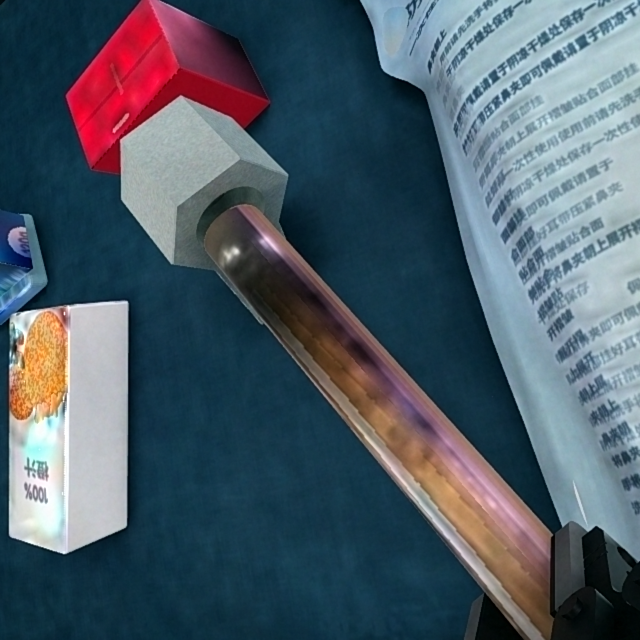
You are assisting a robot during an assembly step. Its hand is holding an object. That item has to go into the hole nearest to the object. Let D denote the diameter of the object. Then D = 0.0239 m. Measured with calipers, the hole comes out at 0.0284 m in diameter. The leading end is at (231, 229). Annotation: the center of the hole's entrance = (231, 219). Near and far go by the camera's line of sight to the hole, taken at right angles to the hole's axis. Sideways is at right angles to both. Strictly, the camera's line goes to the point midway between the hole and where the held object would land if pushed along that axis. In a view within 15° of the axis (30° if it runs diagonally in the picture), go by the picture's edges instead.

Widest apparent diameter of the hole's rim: 80 px
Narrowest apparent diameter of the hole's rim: 50 px
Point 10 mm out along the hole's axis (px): (246, 237)
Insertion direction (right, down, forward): [-0.59, -0.67, 0.44]
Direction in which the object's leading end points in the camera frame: [-0.60, -0.69, 0.40]
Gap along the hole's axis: 1.5 mm
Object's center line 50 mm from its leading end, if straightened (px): (313, 323)
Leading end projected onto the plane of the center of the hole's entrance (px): (228, 226)
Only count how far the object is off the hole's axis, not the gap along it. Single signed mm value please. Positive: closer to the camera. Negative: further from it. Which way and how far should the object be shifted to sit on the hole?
1.8
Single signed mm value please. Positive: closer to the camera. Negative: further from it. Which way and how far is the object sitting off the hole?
-1.8
